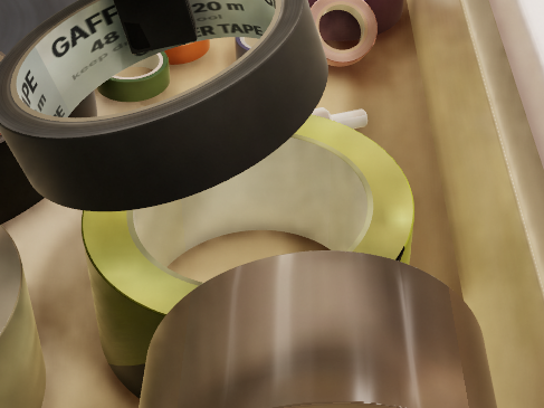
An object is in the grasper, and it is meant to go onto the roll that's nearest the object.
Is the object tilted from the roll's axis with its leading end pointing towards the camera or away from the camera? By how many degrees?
4° towards

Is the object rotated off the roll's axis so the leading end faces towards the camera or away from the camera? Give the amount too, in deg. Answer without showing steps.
4° towards

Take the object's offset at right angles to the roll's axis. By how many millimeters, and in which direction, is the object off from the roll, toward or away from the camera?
3.3 mm toward the camera

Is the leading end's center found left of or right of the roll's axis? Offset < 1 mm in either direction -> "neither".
left

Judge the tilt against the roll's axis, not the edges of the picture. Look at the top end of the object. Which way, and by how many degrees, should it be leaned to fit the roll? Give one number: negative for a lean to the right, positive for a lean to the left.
-16°

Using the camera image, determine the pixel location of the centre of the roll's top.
[252, 202]

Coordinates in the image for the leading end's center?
[178, 106]

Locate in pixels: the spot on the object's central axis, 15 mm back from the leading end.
[160, 65]

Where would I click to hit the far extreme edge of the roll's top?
[242, 106]

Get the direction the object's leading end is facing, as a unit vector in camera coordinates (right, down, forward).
[0.21, 0.80, 0.57]

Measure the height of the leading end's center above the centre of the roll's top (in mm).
43.5

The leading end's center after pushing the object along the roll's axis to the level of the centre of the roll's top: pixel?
[189, 214]

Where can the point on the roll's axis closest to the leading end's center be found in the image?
[248, 95]

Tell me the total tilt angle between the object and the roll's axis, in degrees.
16
